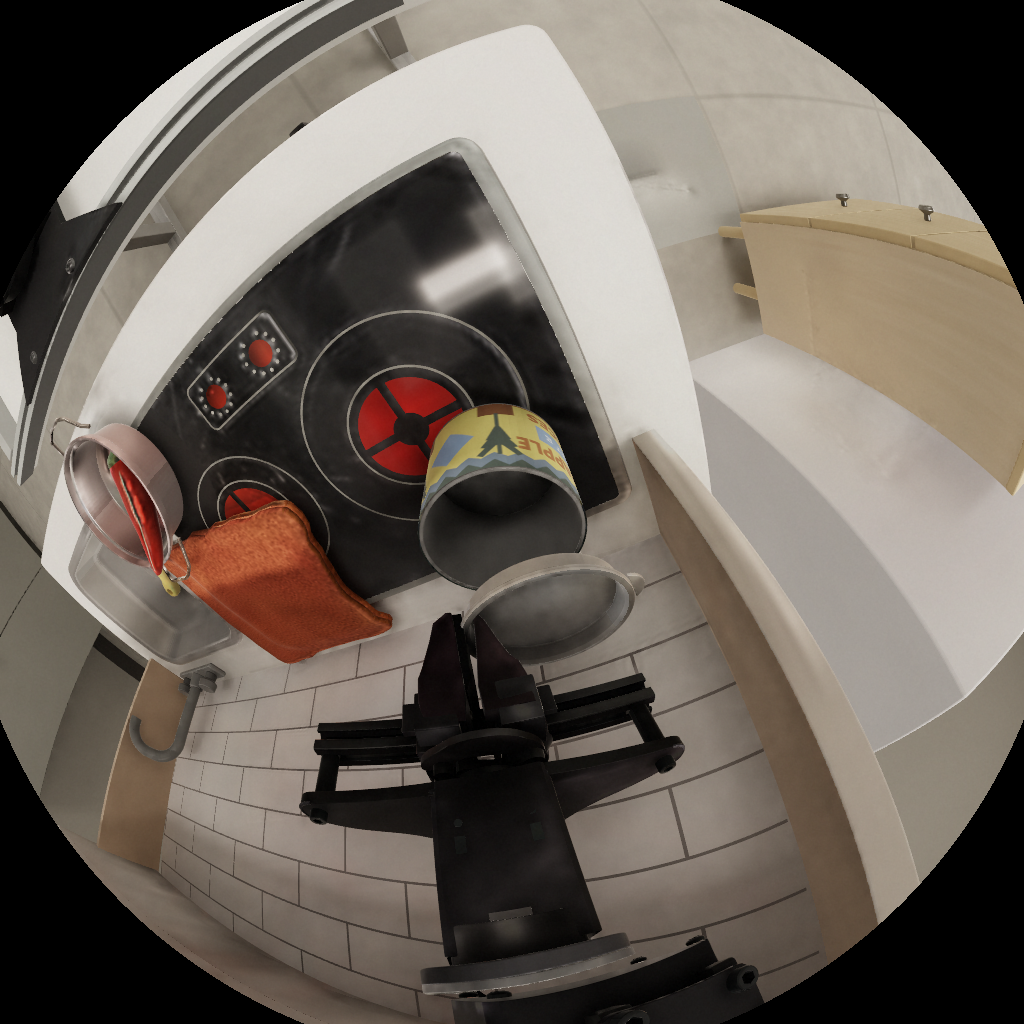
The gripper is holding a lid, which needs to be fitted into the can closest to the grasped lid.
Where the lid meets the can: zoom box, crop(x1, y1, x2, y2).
crop(330, 380, 700, 750)
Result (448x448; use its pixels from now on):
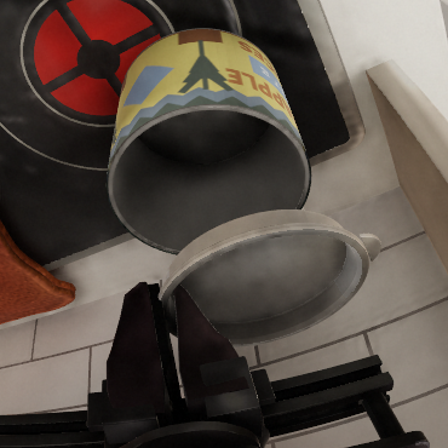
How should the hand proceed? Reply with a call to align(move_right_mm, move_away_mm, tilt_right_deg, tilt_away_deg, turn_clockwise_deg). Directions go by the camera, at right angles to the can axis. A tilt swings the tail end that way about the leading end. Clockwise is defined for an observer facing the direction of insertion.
align(-11.4, -19.7, -6, -4, 0)
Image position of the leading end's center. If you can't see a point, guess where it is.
(259,272)
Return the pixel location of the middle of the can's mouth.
(210,191)
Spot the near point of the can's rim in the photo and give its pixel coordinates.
(195,110)
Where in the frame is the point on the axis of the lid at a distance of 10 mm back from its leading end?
(267,299)
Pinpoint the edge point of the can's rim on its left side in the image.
(115,204)
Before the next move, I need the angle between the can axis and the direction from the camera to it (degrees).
43
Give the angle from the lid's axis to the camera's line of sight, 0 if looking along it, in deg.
58
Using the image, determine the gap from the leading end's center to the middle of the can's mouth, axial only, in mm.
18.1
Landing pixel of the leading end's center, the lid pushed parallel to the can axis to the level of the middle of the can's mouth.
(251,229)
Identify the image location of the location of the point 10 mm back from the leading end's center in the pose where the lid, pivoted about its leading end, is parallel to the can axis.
(264,299)
